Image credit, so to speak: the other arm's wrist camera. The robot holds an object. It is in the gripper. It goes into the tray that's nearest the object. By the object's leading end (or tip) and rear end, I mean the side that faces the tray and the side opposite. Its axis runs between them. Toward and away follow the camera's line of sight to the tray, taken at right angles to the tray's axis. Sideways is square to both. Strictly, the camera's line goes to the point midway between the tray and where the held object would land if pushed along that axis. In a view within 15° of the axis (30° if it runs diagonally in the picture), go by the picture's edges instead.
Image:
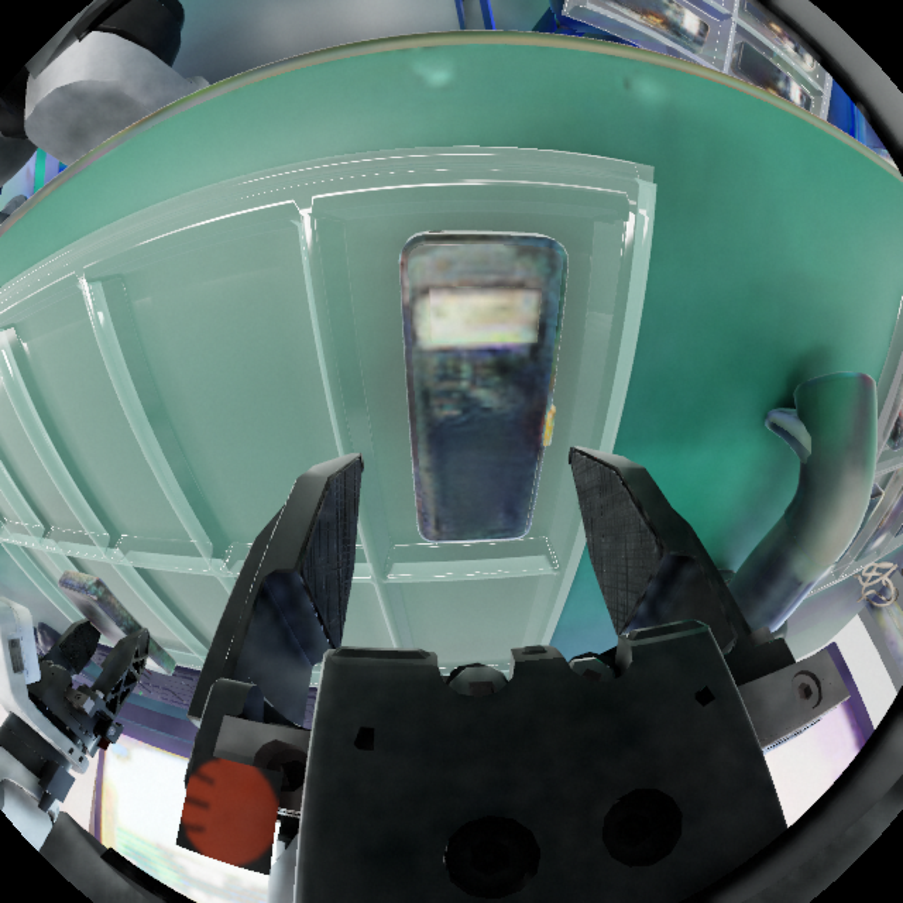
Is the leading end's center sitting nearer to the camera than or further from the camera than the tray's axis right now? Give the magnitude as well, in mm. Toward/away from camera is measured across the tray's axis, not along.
Hard to tell from this view: somewhere between 19.0 mm nearer and 2.0 mm nearer. I'd look again from closer, or from another side.

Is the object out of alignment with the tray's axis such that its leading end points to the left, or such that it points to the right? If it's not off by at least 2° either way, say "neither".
neither

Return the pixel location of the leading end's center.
[123, 620]

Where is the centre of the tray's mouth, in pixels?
[129, 619]

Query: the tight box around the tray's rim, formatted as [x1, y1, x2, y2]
[45, 551, 212, 670]

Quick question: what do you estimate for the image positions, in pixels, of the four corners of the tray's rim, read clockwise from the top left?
[45, 551], [110, 563], [212, 670], [144, 654]

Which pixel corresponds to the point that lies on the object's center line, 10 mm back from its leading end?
[118, 630]

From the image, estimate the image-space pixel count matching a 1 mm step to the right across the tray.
1.2

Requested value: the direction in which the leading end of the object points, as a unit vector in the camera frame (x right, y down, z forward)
[-0.02, -0.58, 0.81]

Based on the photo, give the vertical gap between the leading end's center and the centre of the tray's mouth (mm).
7.0

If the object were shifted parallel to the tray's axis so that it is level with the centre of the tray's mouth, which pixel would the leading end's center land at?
[126, 612]
